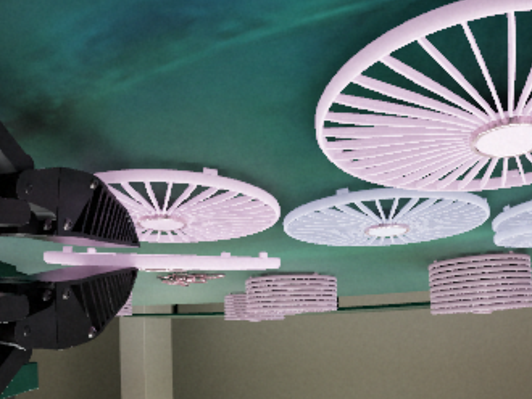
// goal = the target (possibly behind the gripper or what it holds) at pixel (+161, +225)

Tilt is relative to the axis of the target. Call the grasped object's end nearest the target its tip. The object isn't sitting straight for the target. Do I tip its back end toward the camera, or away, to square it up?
Toward

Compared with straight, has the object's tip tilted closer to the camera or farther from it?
Closer to the camera.
